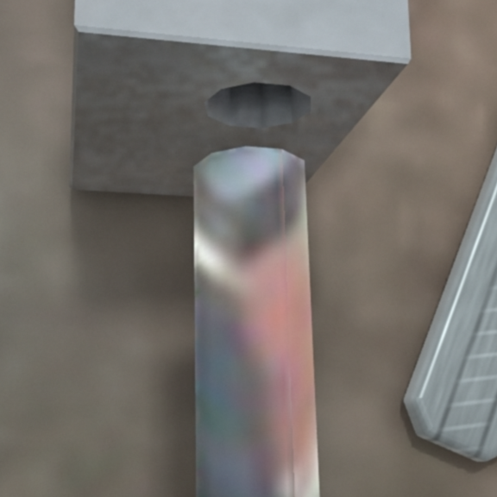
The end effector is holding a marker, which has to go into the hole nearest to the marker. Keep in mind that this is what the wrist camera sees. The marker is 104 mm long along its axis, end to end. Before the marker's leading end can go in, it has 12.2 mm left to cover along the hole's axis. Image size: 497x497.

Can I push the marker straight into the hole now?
Not yet. Tilt the marker's tail end 3.7 degrees farther from the camera, pivoting on its leading end. Shift the marker 1.2 mm right and 7.9 mm farther from the camera. Then push it straight in.

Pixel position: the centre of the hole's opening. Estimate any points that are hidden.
(258, 106)

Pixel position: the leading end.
(249, 170)

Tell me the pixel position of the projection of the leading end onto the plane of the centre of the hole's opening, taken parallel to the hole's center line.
(248, 80)

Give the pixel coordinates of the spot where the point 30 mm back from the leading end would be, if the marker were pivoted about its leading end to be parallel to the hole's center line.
(253, 408)
